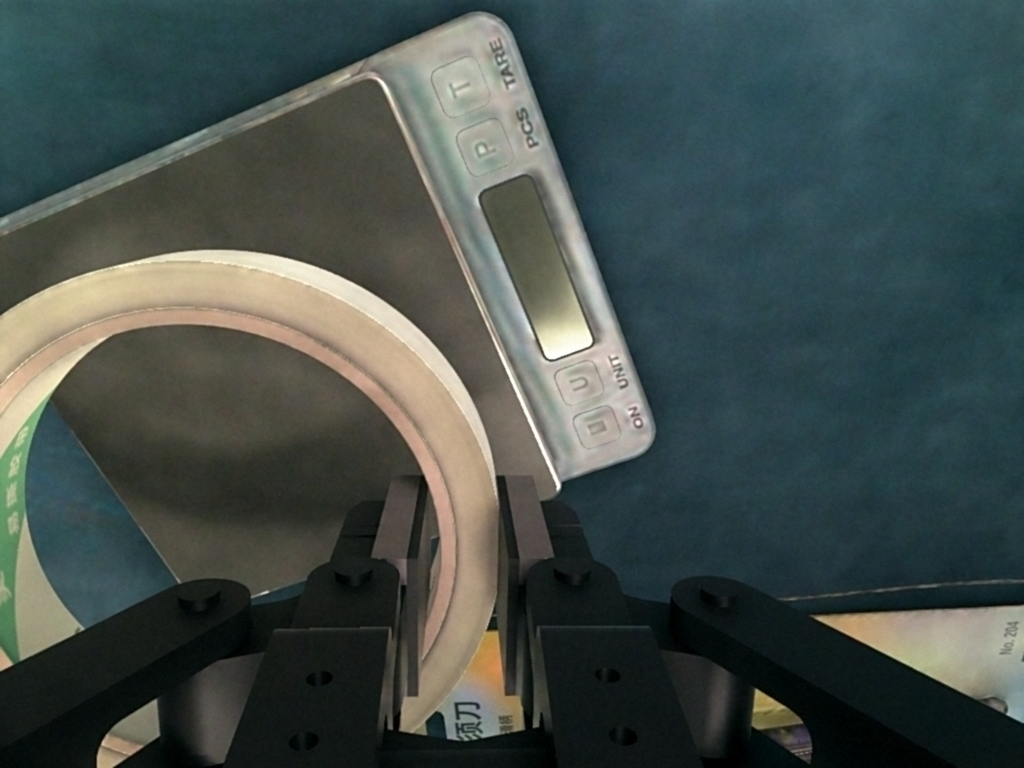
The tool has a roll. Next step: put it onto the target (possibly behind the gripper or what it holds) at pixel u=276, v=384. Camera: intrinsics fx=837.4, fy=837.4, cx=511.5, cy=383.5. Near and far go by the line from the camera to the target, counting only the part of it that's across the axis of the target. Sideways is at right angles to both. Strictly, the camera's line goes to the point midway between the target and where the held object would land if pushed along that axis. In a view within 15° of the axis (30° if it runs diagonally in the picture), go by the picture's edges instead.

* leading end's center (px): [236, 508]
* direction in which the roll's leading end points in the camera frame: [-0.06, -0.23, 0.97]
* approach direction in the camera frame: [0.00, -0.43, 0.90]
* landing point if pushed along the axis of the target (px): [279, 427]
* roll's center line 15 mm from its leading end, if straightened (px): [210, 557]
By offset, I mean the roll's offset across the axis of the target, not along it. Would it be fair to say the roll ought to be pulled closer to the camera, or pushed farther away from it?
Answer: pulled
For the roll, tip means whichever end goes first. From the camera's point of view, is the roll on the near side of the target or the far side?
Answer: The far side.
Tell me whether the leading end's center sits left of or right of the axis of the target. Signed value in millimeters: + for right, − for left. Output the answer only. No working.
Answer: 5.1
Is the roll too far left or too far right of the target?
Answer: right
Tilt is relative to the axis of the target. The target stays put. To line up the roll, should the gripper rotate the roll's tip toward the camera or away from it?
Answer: Rotate the tip 12.3° toward the camera.
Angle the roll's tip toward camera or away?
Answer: toward
